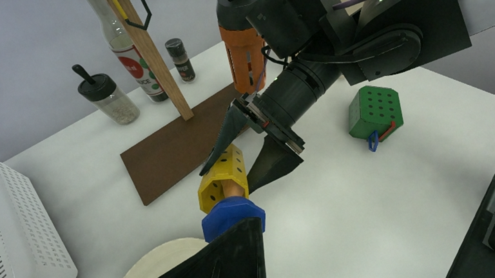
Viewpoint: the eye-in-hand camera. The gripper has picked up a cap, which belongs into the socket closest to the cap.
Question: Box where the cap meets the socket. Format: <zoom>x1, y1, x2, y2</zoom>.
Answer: <zoom>150, 130, 270, 250</zoom>
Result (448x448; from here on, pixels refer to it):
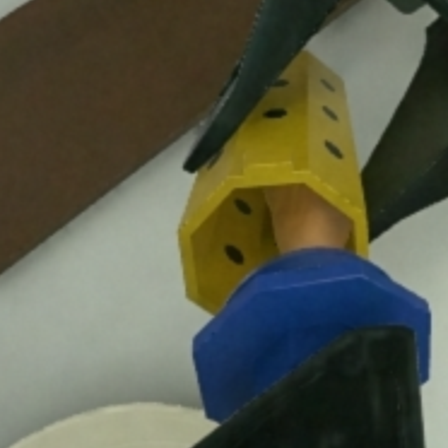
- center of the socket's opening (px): (275, 258)
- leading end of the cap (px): (310, 306)
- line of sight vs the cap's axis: 48.6°
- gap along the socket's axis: 20 mm
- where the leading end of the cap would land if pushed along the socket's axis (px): (310, 252)
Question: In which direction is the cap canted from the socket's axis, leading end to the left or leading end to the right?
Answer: left
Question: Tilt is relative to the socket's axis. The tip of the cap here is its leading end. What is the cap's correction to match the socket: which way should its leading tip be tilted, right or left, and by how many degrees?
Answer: Right, 5.2 degrees
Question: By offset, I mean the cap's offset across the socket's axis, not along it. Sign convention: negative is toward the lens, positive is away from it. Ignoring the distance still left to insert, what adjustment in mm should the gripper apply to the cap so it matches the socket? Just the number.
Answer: 2
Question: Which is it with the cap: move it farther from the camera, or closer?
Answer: Move it farther from the camera, 2 mm.
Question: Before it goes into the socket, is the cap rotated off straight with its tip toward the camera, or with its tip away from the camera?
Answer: It's rotated with its tip toward the camera.
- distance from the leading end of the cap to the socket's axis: 9 mm
